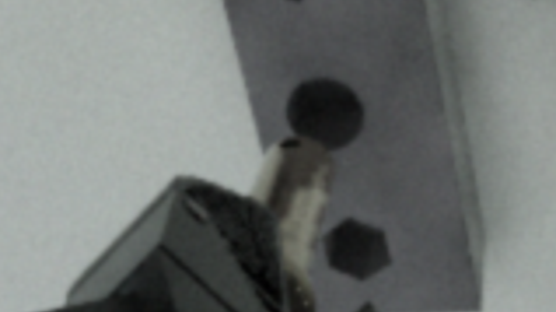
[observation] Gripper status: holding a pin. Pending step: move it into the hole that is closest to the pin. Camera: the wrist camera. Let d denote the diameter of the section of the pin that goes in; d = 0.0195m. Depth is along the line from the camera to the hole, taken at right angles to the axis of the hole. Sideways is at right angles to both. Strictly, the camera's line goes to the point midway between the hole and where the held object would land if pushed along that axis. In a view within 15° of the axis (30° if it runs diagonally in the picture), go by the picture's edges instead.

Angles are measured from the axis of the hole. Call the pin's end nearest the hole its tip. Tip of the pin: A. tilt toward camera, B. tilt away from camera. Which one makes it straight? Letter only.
A
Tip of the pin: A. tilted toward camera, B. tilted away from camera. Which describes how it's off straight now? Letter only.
B
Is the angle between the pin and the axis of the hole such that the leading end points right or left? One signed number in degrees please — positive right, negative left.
-2
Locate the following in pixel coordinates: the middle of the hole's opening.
(324,114)
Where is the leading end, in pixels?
(299,169)
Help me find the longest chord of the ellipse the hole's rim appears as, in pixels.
79 px
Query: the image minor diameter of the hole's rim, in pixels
70 px
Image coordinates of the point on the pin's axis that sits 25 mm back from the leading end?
(282,215)
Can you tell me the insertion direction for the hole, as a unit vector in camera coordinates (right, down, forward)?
[0.23, -0.38, 0.89]
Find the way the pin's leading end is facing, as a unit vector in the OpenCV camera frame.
[0.18, -0.34, 0.92]
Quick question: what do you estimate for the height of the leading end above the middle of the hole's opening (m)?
0.037 m
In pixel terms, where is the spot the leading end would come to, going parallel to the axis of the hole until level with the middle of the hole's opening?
(325,110)
